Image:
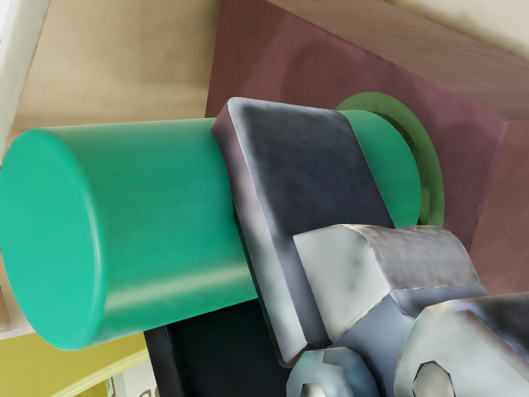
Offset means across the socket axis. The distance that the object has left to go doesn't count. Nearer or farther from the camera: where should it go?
farther

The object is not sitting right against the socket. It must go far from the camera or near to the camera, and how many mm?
Far from the camera, by 9.4 mm.

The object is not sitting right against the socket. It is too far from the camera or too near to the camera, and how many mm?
Too near to the camera, by 9.4 mm.

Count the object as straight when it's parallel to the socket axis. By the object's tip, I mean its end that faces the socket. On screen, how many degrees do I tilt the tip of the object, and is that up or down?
3°, down

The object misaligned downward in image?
No

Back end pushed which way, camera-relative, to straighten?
Away from the camera.
